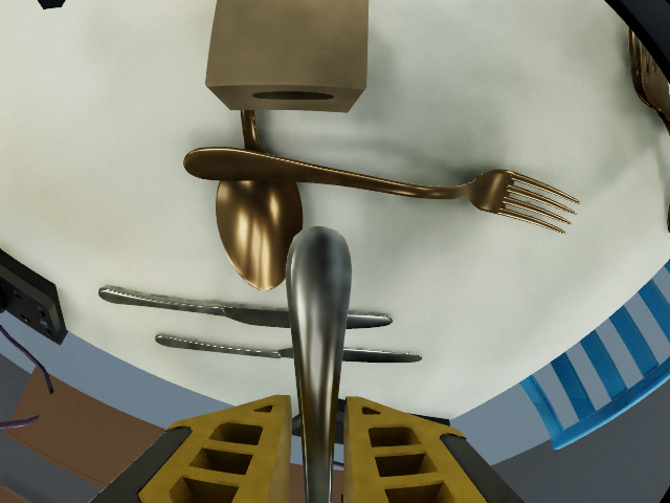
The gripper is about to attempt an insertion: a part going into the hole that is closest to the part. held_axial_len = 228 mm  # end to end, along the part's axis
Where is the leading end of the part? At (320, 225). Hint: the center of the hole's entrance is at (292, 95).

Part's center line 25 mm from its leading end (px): (317, 321)

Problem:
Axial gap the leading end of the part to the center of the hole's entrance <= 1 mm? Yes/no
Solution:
No
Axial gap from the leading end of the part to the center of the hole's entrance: 31.8 mm
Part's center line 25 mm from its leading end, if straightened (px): (317, 315)
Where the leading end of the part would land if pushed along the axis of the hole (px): (325, 101)

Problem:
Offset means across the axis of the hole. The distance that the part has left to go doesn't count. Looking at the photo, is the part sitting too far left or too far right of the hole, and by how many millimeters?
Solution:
Too far right, 8.1 mm

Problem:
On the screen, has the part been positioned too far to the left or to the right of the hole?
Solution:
It has been positioned too far to the right.

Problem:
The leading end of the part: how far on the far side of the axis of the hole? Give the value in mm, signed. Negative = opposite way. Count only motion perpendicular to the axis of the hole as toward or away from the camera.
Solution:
4.9

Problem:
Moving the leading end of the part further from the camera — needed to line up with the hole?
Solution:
No

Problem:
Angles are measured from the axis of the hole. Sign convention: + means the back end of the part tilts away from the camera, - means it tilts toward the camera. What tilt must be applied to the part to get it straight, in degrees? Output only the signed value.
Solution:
+11

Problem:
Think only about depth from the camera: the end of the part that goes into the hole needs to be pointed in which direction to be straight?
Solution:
Toward the camera

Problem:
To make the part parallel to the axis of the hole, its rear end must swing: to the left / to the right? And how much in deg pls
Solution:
0 degrees

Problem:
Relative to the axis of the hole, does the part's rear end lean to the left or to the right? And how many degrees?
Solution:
0 degrees
